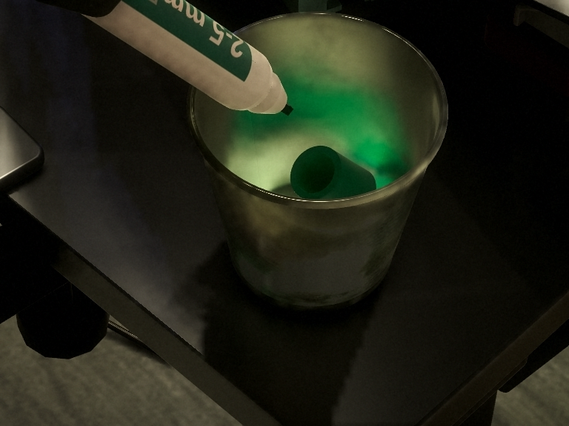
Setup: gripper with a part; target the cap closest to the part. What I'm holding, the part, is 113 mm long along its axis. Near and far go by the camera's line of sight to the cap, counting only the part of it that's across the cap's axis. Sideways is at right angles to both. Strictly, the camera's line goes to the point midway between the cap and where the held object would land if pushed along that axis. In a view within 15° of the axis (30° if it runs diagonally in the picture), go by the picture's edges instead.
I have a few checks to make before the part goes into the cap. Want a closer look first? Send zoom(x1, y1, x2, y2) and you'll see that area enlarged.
zoom(220, 30, 460, 270)
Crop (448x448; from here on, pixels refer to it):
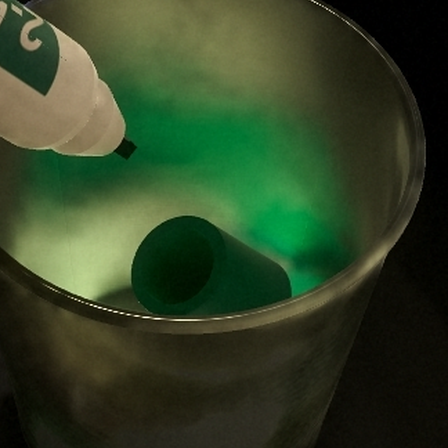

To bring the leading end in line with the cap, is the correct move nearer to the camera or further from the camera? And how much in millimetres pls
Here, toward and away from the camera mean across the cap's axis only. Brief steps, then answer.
Leading end at x=127, y=147, cap at x=177, y=265
Gap along the axis ≈ 29.0 mm
Pushed straight in, it lands at x=219, y=216
Its miss has a component of 5.3 px nearer to the camera
Scale that way ≈ 5.41 px/mm
Offset = 5.3 / 5.41 = 1.0 mm
Answer: further, 1.0 mm

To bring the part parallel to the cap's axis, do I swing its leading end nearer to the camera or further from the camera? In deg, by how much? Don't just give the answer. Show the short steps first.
Leading end at x=127, y=147
20 mm back along its center line: x=49, y=96
If it were straight, that would be at x=58, y=96
The difference has a component of 7.5 px further from the camera
At about 5.61 px/mm, that's 7.5 / 5.61 = 1.3 mm
Its tail end leans asin(1.3 / 20) = 4° that way, so its leading end points nearer to the camera
Answer: further, 4 degrees
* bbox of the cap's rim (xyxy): [141, 227, 213, 304]
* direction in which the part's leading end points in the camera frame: [0.54, 0.32, 0.78]
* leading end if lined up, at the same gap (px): x=83, y=199
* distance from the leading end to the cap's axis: 9.8 mm
